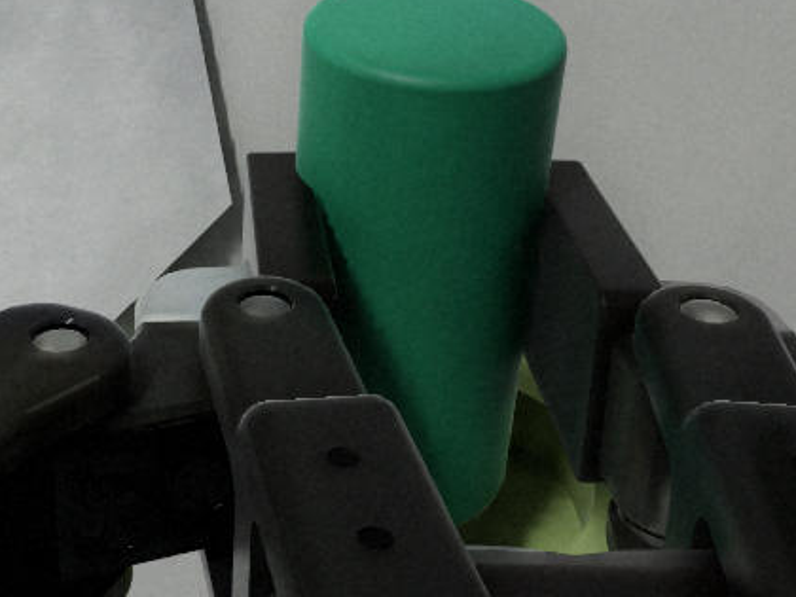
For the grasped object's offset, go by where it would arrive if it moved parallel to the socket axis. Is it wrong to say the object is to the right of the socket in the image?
Yes

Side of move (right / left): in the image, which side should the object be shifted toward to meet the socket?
Right

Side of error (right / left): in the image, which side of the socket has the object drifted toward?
Left

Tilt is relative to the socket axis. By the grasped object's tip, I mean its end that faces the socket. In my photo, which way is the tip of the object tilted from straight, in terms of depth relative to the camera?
Toward the camera

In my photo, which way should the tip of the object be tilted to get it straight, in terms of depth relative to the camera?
Away from the camera

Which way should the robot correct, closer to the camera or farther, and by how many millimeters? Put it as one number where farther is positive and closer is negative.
+3 mm
